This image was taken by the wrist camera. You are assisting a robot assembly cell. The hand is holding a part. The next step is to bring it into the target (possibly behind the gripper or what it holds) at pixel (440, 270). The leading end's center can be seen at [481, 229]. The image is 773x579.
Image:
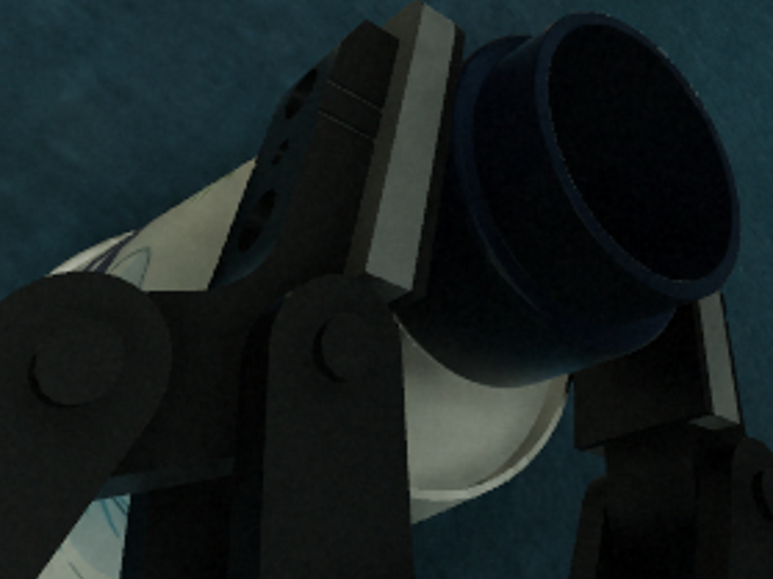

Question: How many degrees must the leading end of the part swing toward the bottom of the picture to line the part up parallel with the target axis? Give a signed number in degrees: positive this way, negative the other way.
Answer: +0.9

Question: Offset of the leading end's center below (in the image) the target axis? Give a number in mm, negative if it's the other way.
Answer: -2.3

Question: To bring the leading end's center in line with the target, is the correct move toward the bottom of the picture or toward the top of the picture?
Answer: down

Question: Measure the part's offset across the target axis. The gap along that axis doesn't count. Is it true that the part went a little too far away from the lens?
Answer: Yes
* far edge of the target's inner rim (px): [547, 211]
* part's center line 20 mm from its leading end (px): [581, 176]
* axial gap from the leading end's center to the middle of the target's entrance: 5.1 mm
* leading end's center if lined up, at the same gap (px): [462, 258]
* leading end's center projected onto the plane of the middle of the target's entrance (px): [459, 241]
